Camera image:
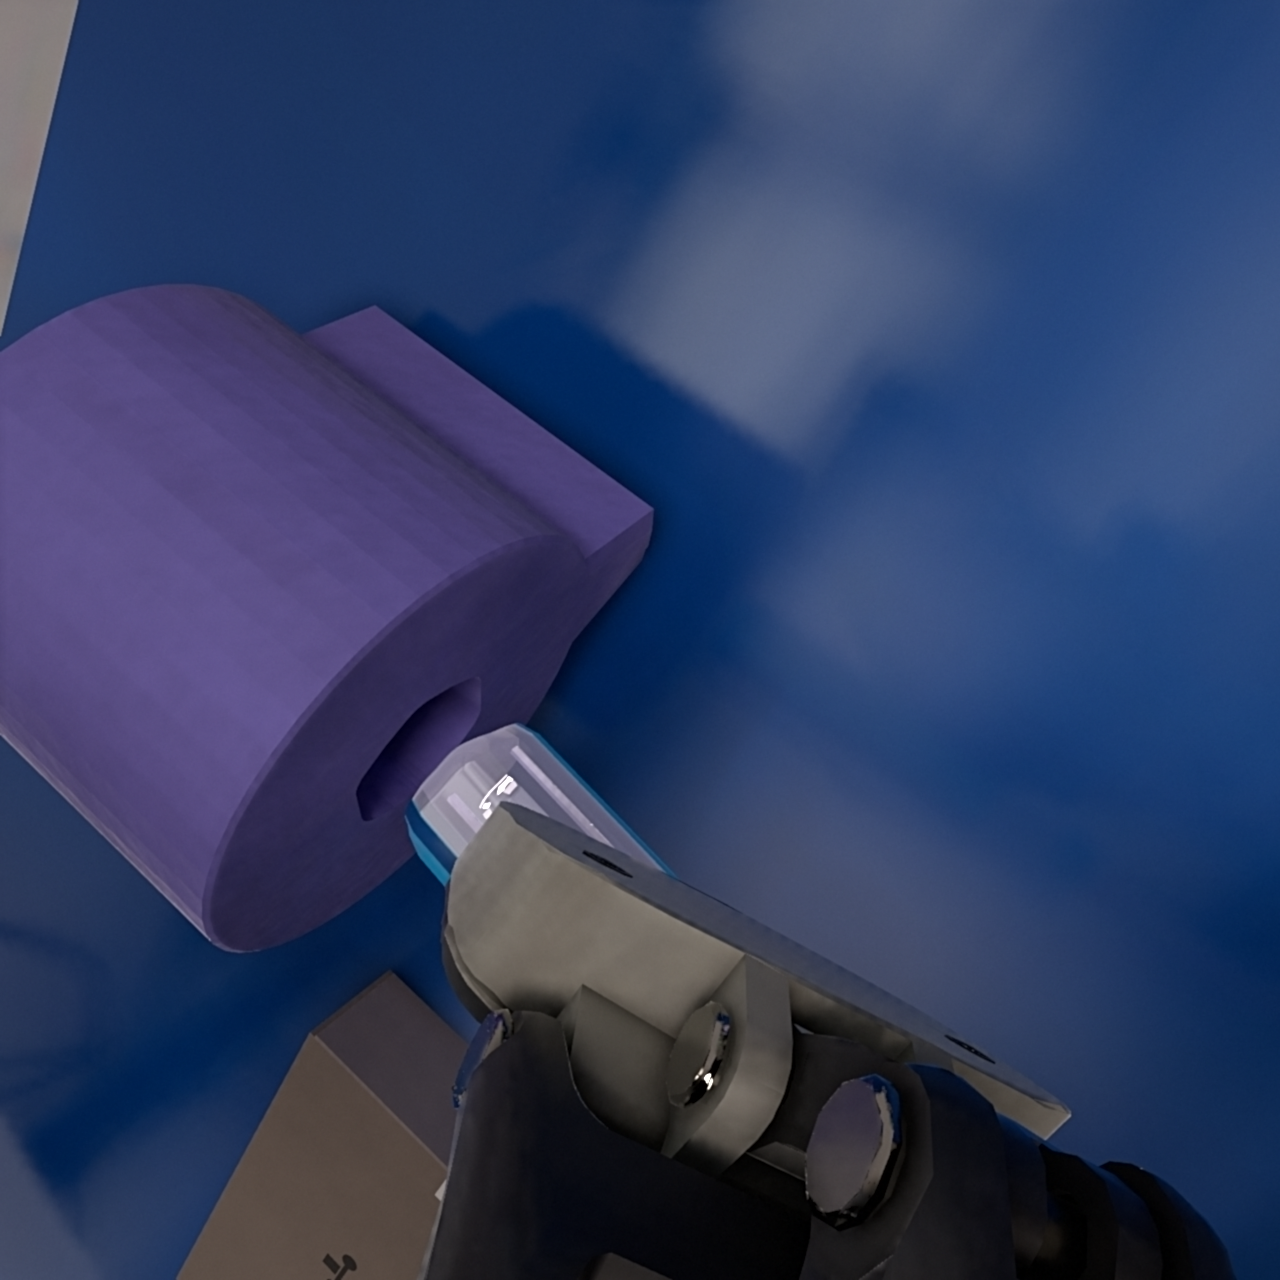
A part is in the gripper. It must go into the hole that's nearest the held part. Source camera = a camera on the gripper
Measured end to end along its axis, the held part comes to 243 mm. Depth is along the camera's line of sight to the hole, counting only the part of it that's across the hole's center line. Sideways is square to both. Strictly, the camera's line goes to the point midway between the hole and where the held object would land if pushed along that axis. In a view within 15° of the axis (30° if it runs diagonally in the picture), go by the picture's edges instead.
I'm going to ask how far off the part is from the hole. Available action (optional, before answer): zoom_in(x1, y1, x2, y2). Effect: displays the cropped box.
zoom_in(290, 650, 540, 900)
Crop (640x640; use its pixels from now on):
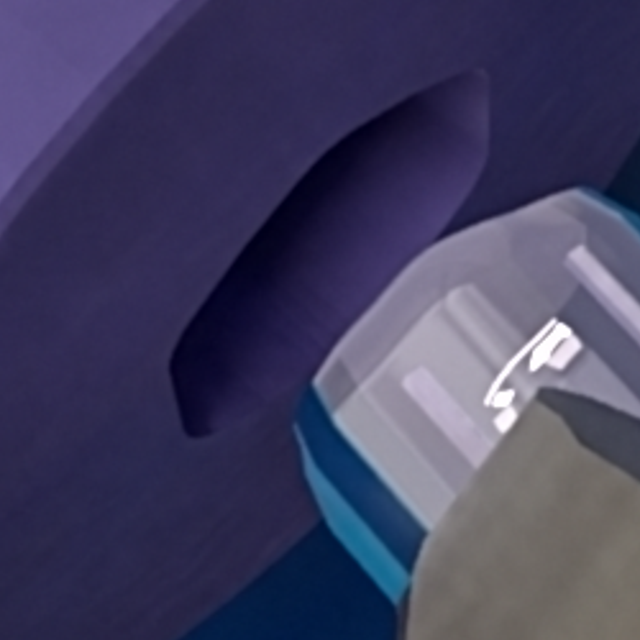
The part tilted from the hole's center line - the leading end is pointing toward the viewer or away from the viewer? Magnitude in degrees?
5° away
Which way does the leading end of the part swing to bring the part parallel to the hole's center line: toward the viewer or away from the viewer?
toward
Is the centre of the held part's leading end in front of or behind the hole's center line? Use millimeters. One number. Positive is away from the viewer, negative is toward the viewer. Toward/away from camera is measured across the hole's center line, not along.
1.6
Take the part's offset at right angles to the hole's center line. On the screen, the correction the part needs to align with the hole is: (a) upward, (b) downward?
(b) downward
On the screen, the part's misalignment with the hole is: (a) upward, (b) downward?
(a) upward
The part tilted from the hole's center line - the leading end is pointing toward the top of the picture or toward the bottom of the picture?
up
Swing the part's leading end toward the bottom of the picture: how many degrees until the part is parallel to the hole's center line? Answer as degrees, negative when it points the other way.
7
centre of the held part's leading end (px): [429, 310]
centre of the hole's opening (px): [338, 254]
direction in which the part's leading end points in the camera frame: [-0.68, -0.64, 0.35]
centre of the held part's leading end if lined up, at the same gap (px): [412, 317]
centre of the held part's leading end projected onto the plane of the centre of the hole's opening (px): [357, 248]
